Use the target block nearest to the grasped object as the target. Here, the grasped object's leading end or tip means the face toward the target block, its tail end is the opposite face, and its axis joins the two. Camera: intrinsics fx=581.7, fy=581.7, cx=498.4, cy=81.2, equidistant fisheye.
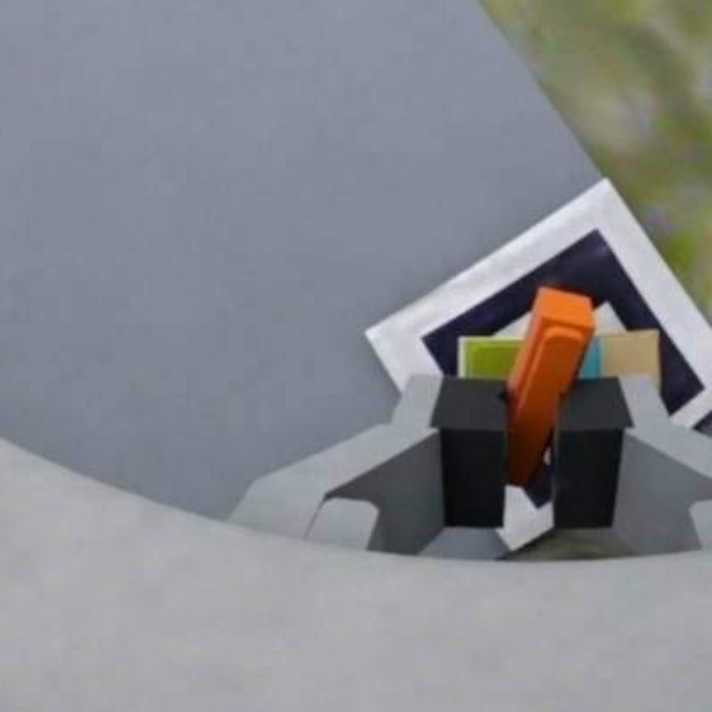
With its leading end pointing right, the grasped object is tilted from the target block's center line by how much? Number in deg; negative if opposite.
7.7
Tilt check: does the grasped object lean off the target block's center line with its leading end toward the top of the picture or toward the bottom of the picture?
Up
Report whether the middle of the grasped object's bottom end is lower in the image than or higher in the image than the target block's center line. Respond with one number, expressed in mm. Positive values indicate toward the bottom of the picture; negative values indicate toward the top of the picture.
-2.1
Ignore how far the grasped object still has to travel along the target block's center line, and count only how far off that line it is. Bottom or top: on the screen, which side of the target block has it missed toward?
top
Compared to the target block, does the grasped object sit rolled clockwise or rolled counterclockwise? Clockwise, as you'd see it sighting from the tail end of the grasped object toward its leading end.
Clockwise
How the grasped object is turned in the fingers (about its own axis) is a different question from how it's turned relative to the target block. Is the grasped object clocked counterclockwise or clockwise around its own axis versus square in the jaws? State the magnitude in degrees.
15.1 deg clockwise
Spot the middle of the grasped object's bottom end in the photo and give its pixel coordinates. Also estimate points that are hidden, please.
[535, 376]
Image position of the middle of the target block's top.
[508, 380]
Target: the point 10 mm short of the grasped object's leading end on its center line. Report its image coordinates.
[536, 413]
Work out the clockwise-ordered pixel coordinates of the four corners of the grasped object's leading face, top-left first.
[540, 286], [589, 297], [530, 451], [486, 442]
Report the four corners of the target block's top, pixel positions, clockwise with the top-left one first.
[471, 344], [545, 343], [545, 414], [471, 416]
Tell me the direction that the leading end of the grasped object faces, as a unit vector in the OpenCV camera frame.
[0.04, -0.08, 1.00]
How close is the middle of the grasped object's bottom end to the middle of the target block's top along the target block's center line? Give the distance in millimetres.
Can't tell exactly from nearly end-on: probably 13 to 25 mm. A look from the side would help.
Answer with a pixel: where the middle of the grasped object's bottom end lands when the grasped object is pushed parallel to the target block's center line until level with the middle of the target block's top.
[520, 369]
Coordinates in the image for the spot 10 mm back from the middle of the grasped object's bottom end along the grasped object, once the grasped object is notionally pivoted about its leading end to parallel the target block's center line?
[547, 381]
